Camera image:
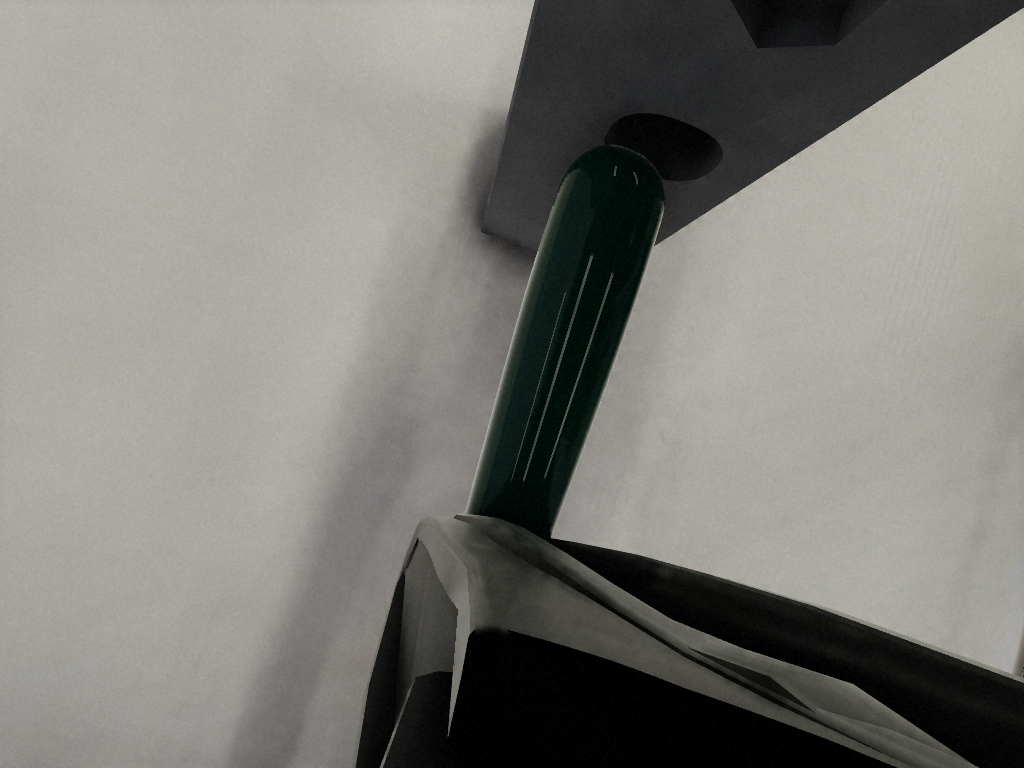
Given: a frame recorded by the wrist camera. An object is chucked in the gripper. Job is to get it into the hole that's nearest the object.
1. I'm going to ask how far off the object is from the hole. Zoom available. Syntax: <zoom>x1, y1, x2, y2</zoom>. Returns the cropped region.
<zoom>370, 60, 910, 600</zoom>
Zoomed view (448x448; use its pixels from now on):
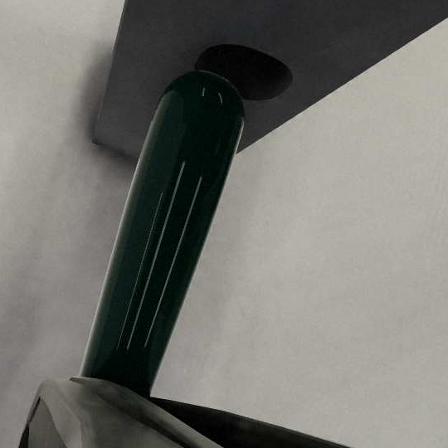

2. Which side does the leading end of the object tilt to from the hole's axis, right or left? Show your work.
Leading end at (211, 77)
50 mm back along its center line: (124, 351)
If it were straight, that would be at (135, 358)
The difference has a component of 12.8 px left
At about 5.83 px/mm, that's 12.8 / 5.83 = 2.2 mm
Its tail end leans asin(2.2 / 50) = 3° that way, so its leading end points right
Answer: right

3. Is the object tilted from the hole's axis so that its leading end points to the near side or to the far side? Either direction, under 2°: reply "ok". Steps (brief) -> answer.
Leading end at (211, 77)
50 mm back along its center line: (124, 351)
If it were straight, that would be at (135, 358)
The difference has a component of 2.8 px to the far side
At about 1.12 px/mm, that's 2.8 / 1.12 = 2.5 mm
Its tail end leans asin(2.5 / 50) = 3° that way, so its leading end points to the near side
Answer: near side

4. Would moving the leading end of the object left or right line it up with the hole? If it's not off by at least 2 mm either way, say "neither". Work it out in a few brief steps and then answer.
Leading end at (211, 77), hole at (241, 75)
Gap along the axis ≈ 2.7 mm
Pushed straight in, it lands at (215, 63)
Its miss has a component of 28.4 px left
Scale that way ≈ 5.8 px/mm
Offset = 28.4 / 5.8 = 4.9 mm
Answer: right

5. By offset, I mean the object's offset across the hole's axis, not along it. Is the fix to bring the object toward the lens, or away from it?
Away from the lens, 2.0 mm.

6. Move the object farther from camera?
Yes
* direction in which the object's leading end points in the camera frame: [0.30, -0.95, -0.02]
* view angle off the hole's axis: 57°
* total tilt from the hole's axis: 4°
